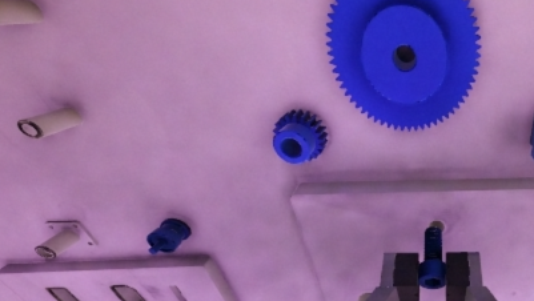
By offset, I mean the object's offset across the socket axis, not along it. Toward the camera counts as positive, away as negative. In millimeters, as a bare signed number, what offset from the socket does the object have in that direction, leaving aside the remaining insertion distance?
14.6

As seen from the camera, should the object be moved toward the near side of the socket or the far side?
far

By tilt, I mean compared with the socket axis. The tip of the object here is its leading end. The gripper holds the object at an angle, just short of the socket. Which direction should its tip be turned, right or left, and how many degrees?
Left, 4.0 degrees

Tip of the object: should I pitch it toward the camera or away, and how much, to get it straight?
Away, 15.2°

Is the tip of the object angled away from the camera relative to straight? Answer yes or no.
no

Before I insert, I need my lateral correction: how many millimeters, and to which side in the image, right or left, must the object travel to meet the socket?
1.9 mm, right

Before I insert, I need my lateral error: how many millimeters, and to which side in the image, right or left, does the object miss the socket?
1.9 mm, left

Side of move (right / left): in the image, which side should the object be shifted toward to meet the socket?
Right
